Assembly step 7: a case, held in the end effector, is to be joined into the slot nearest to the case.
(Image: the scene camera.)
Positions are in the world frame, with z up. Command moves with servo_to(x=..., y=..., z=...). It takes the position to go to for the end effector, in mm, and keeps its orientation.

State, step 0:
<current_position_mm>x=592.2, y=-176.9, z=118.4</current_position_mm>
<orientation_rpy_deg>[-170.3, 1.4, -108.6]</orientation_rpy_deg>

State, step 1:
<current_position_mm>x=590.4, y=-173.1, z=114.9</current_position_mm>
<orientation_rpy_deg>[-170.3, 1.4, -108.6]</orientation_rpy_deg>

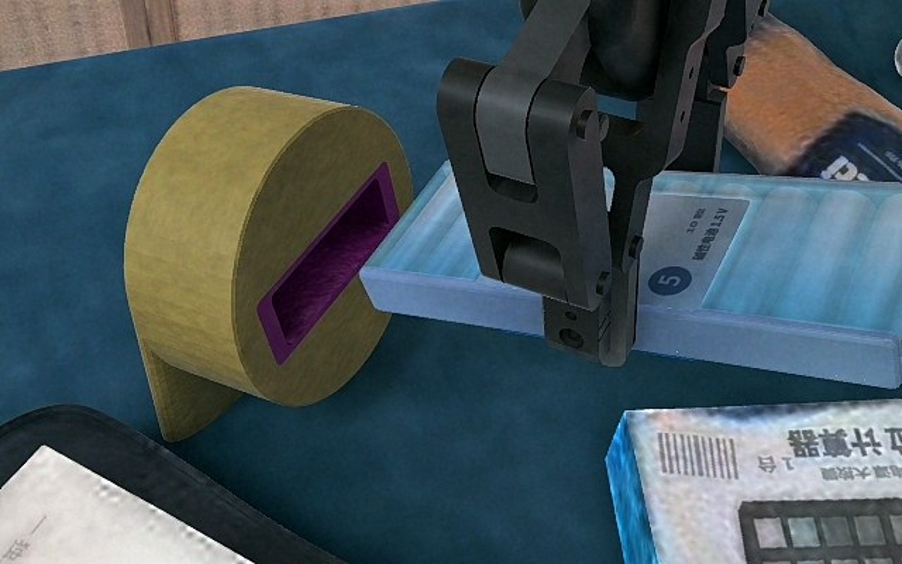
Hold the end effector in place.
servo_to(x=590.4, y=-173.1, z=114.9)

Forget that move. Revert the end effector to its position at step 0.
servo_to(x=592.2, y=-176.9, z=118.4)
